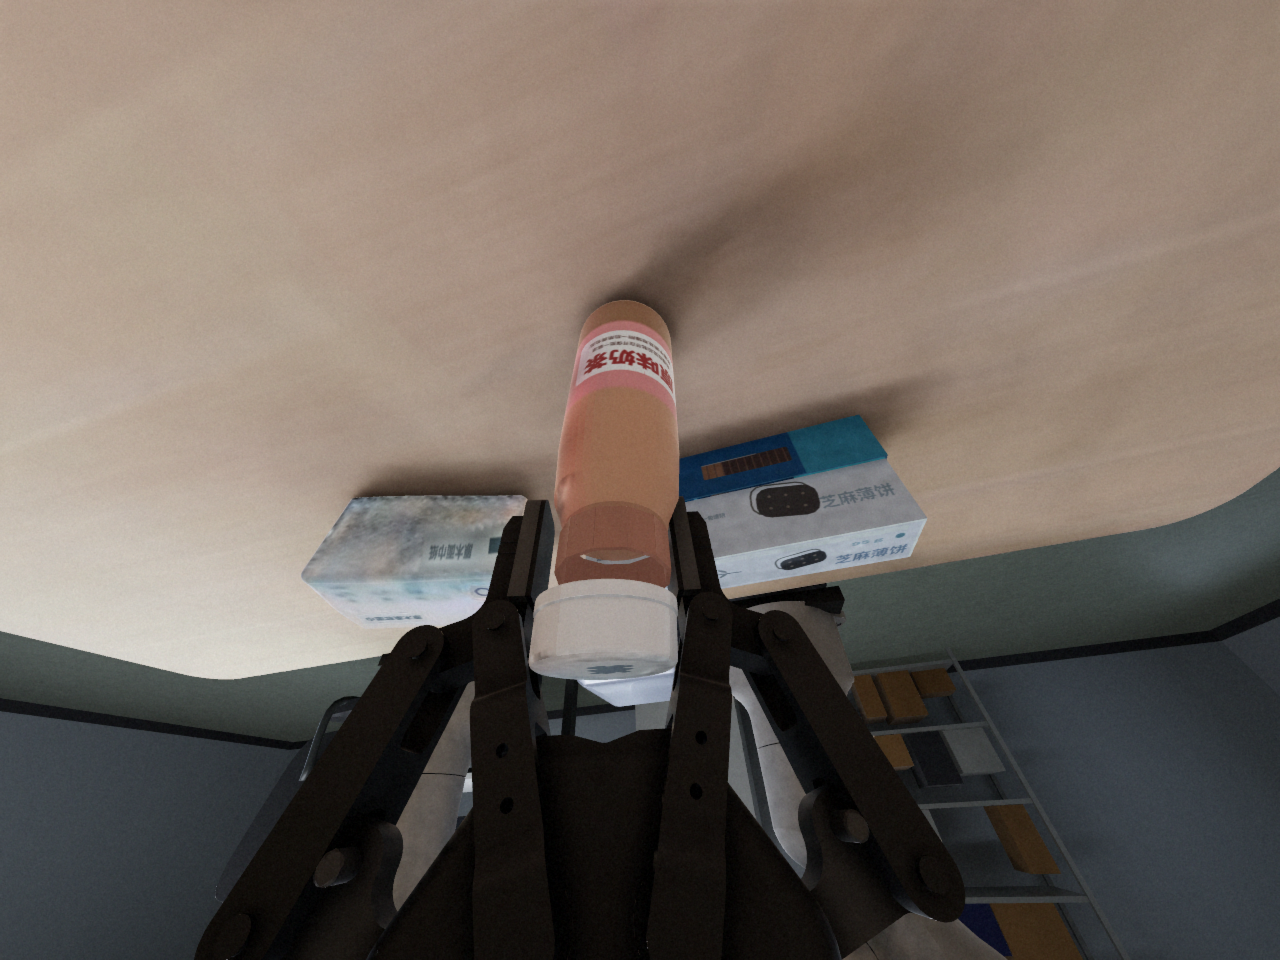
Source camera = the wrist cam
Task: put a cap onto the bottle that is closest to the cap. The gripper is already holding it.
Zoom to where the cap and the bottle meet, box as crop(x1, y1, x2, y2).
crop(490, 470, 710, 690)
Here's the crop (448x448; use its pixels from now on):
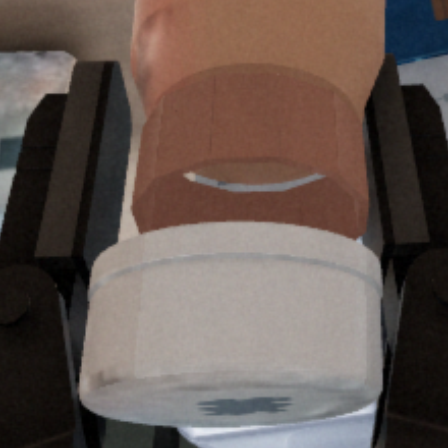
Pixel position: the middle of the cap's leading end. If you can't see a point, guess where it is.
x=238, y=273
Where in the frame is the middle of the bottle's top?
x=252, y=222
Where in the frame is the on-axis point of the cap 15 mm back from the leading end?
x=236, y=387
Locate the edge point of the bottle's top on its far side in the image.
x=250, y=274
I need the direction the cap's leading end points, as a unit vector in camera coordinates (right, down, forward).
[-0.03, -0.81, 0.58]
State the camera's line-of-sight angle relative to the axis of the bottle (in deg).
62 degrees
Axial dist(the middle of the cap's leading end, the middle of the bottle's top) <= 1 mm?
No
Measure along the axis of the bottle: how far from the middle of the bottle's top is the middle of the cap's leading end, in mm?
6.6 mm
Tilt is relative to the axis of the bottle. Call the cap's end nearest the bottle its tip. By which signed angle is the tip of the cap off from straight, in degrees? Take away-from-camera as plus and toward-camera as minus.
-7°
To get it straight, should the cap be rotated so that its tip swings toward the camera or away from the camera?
Away from the camera
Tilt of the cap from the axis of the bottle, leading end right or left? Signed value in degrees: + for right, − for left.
0
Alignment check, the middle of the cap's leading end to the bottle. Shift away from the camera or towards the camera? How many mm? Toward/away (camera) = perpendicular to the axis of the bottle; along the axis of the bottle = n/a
Towards, 2.6 mm
